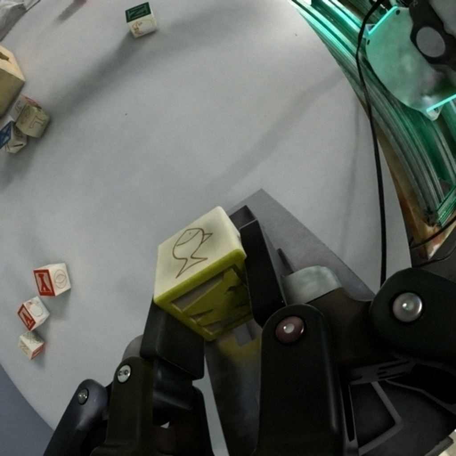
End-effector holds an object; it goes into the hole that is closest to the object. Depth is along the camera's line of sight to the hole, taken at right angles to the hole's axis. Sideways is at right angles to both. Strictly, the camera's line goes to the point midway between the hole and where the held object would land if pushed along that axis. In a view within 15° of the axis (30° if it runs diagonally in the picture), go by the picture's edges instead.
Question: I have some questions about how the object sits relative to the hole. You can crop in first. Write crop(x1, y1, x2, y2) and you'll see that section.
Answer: crop(150, 226, 380, 456)
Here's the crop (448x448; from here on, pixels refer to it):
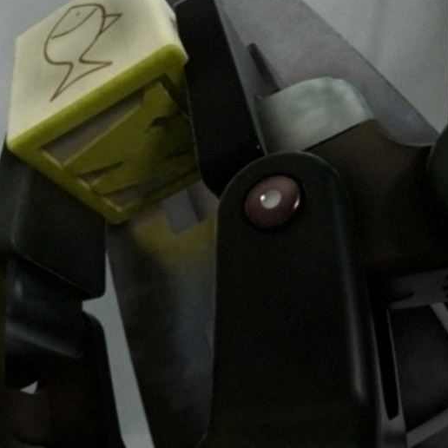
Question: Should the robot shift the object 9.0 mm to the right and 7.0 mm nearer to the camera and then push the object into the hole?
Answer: Yes. It's already straight, so go ahead.
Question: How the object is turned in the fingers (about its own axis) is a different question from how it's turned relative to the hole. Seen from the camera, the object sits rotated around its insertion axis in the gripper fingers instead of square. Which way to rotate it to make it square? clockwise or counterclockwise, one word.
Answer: clockwise
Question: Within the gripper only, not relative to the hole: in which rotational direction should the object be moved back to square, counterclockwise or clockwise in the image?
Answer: Clockwise
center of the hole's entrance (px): [219, 130]
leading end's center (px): [163, 135]
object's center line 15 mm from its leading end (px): [124, 92]
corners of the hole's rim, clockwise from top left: [135, 117], [253, 41], [330, 142], [172, 236]
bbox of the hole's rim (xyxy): [135, 41, 330, 236]
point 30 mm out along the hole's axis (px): [138, 29]
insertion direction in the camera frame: [0.51, 0.70, 0.51]
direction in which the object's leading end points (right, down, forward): [0.50, 0.71, 0.50]
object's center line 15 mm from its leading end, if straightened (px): [123, 94]
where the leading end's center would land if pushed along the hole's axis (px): [168, 140]
